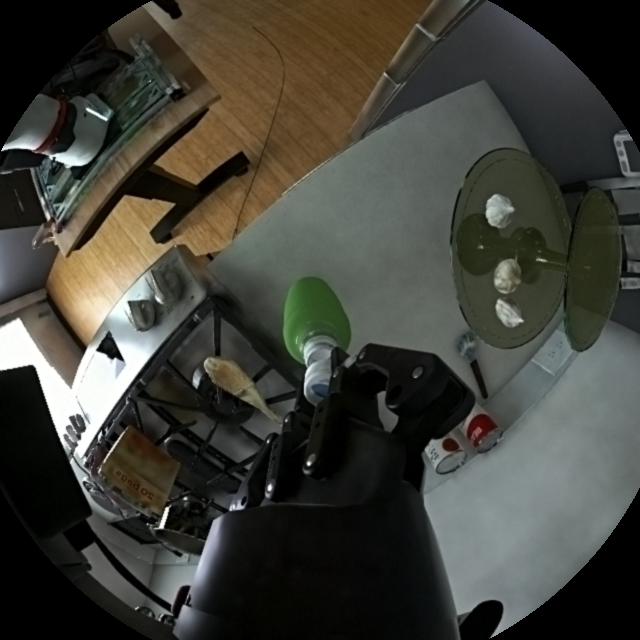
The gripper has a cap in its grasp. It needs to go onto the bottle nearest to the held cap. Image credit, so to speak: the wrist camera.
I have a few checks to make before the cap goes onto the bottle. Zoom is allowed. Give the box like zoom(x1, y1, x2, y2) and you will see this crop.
zoom(260, 320, 360, 420)
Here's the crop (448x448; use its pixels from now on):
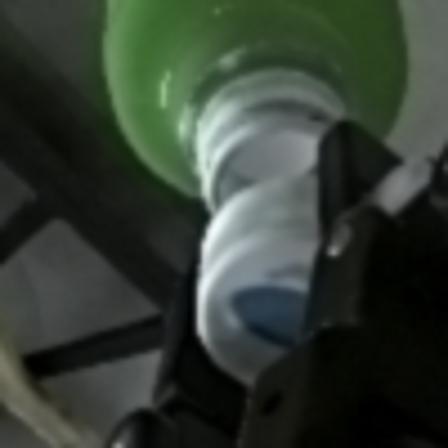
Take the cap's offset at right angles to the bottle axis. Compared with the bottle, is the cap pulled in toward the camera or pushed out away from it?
Pushed out
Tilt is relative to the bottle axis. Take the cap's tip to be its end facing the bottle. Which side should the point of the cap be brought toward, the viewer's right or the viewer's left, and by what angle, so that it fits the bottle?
The viewer's left, 6°
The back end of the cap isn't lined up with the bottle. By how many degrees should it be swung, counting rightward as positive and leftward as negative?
+6°
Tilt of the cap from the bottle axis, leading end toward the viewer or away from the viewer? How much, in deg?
away, 2°
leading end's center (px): [298, 259]
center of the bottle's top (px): [284, 191]
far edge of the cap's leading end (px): [315, 335]
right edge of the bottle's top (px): [359, 174]
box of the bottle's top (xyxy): [208, 122, 359, 255]
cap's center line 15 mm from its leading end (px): [298, 314]
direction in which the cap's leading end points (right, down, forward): [0.02, -0.32, 0.95]
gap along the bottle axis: 18 mm
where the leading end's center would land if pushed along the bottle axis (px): [286, 204]
